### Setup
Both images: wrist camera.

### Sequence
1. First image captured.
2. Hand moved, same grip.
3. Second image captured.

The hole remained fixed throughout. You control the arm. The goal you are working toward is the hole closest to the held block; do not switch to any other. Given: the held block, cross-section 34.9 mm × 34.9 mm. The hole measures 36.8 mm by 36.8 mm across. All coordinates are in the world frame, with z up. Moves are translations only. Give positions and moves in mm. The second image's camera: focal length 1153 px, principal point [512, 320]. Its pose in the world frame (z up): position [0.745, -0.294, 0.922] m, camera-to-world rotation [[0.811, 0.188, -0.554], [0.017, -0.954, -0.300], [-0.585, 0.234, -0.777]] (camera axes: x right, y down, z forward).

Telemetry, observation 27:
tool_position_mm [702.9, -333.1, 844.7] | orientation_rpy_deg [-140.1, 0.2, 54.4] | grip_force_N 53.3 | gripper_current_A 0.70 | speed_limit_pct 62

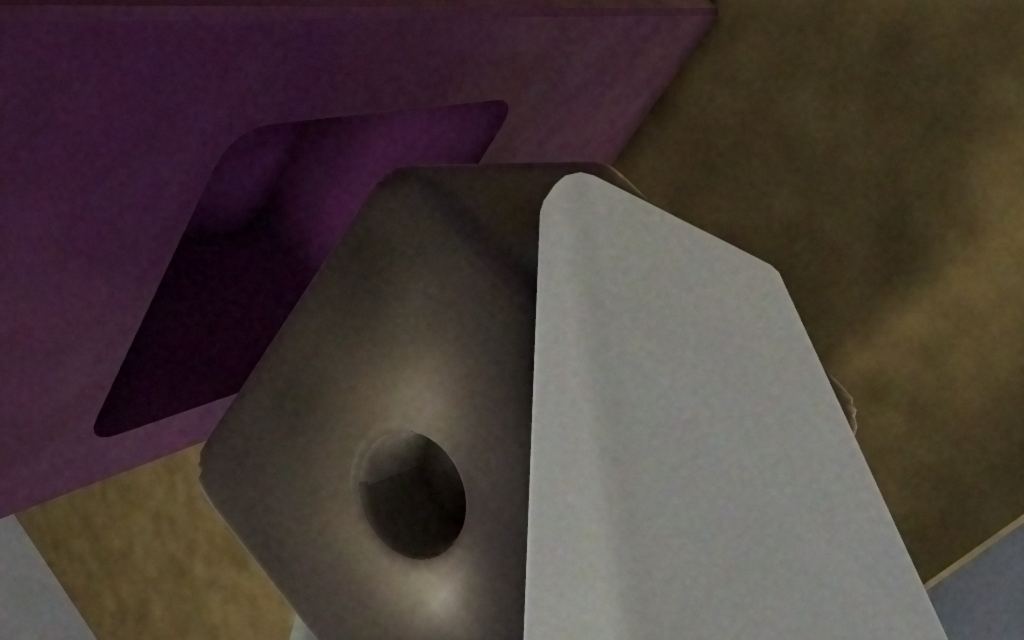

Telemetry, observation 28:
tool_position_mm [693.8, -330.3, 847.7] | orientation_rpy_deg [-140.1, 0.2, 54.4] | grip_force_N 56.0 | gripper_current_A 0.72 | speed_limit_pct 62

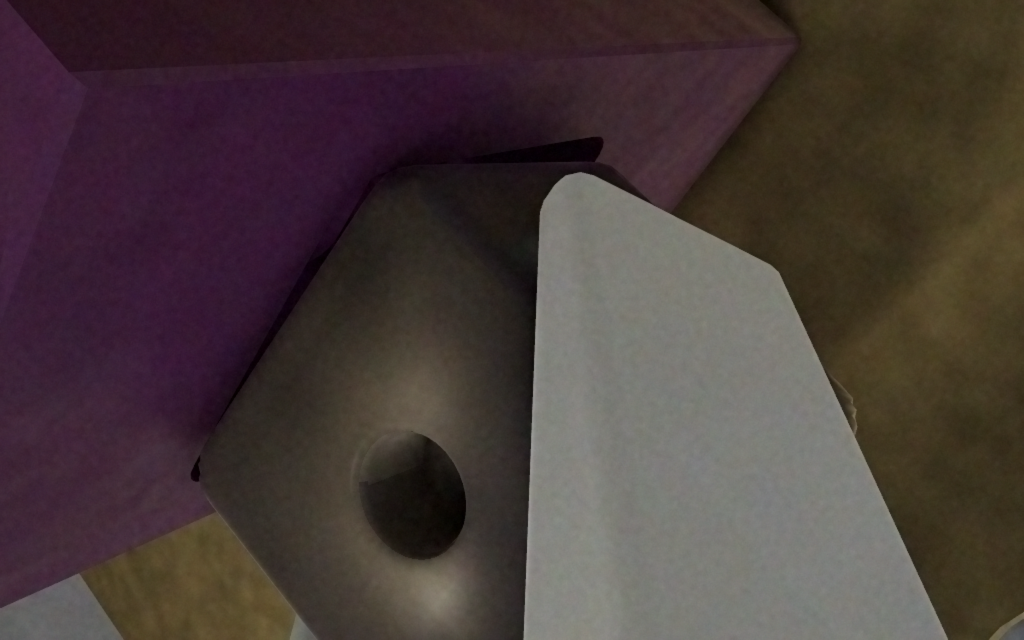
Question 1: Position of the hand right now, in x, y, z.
[693.8, -330.3, 847.7]
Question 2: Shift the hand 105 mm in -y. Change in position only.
[0.0, -105.0, 0.0]
